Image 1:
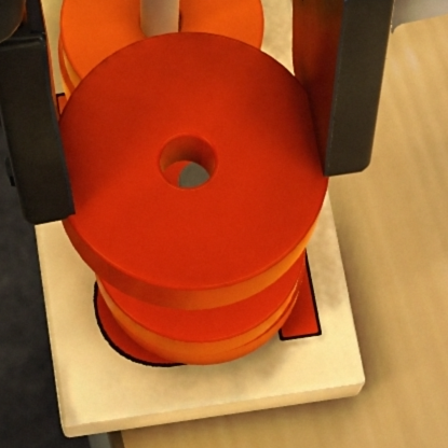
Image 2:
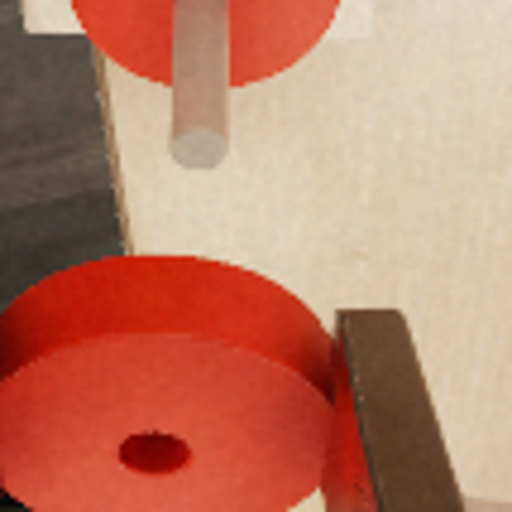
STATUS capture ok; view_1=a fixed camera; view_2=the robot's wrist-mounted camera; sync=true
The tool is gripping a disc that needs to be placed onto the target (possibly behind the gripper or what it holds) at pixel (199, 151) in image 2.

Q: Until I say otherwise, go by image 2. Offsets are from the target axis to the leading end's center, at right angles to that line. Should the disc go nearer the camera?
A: Yes
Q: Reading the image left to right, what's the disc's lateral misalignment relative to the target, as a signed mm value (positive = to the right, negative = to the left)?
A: -3.8 mm
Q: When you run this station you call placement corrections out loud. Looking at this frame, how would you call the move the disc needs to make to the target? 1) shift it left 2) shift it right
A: 2
